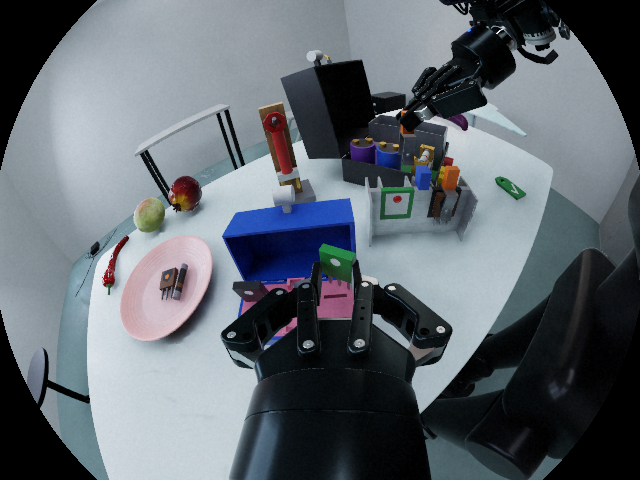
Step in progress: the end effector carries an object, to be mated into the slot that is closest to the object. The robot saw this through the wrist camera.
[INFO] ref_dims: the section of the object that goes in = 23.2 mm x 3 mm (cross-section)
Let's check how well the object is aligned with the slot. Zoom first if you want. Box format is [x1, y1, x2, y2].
[290, 250, 390, 350]
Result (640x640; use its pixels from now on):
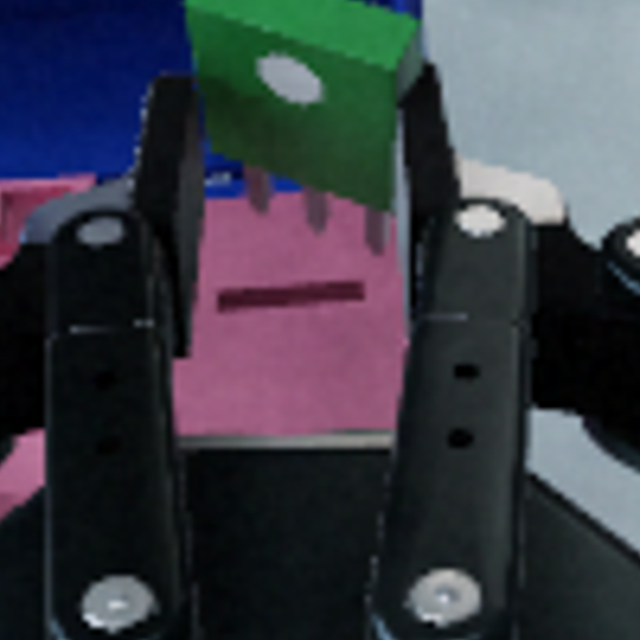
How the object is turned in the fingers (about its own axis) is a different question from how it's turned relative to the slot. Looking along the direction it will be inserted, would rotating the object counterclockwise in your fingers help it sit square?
Yes
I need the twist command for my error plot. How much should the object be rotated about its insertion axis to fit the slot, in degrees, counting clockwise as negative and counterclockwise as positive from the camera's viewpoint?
27°
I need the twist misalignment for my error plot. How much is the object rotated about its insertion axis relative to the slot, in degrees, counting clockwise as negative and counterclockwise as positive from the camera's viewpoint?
-27°
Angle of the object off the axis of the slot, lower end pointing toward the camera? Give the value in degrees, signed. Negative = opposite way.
1
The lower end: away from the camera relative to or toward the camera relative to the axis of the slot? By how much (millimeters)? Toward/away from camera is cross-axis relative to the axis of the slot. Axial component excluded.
Away, 1.3 mm
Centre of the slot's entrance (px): (289, 295)
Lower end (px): (319, 233)
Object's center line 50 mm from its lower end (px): (302, 30)
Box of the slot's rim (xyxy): [216, 280, 363, 311]
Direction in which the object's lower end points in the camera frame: [0.11, 0.69, 0.71]
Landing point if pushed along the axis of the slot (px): (325, 283)
